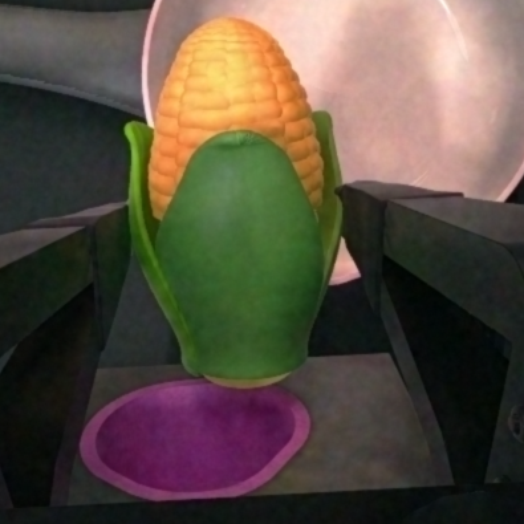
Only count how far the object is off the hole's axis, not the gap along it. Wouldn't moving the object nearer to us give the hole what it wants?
Yes

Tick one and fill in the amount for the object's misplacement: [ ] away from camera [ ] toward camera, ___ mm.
Away from camera, 6.2 mm

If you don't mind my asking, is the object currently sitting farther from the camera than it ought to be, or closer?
farther

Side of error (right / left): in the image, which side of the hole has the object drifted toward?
Right
